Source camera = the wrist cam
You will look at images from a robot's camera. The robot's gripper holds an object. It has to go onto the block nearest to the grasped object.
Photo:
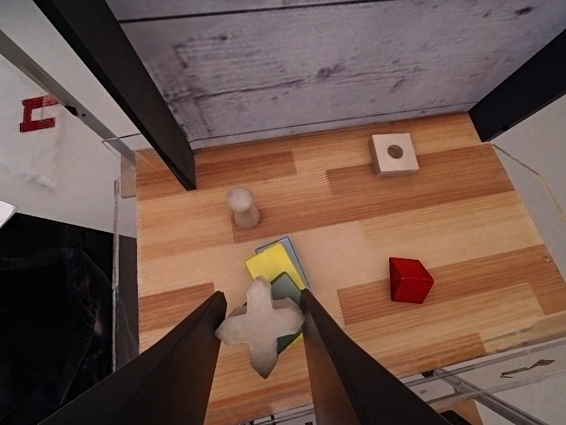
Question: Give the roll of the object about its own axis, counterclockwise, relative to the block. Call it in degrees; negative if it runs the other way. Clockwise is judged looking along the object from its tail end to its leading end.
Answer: 15
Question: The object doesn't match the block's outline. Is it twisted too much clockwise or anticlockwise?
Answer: anticlockwise
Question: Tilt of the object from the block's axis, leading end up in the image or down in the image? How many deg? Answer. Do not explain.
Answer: 2° up
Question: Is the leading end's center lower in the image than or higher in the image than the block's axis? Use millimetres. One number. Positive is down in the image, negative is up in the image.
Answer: -1
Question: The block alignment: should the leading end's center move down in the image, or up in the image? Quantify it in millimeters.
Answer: 1 mm down
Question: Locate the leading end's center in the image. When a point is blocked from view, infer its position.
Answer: x=263, y=312
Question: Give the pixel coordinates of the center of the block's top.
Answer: x=280, y=312
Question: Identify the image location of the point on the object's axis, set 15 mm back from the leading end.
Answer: x=262, y=319
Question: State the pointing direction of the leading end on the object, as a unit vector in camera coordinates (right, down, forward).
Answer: [-0.04, 0.25, 0.97]
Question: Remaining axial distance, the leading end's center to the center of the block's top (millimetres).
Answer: Hard to tell from nearly end-on: roughly 3 to 16 mm. A side view would help.
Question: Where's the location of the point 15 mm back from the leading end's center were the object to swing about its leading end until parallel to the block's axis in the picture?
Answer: x=262, y=318
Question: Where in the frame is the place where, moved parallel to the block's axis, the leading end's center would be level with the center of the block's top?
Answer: x=264, y=309
